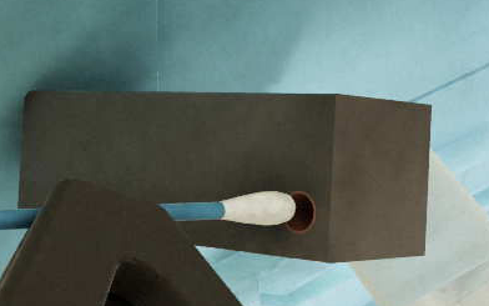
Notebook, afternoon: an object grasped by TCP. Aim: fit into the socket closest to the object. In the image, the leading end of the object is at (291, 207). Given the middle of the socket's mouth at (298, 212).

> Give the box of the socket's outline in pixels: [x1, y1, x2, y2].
[283, 193, 313, 231]
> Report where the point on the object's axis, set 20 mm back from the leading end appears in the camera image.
(189, 211)
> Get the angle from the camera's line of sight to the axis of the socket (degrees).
38
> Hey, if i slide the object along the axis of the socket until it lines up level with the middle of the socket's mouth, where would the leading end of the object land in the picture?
(298, 207)
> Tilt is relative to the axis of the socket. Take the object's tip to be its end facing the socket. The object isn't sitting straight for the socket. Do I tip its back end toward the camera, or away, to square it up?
Toward
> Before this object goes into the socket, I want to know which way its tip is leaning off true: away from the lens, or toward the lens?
Toward the lens
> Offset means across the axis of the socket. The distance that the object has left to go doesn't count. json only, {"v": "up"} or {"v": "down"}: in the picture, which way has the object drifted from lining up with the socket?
{"v": "up"}
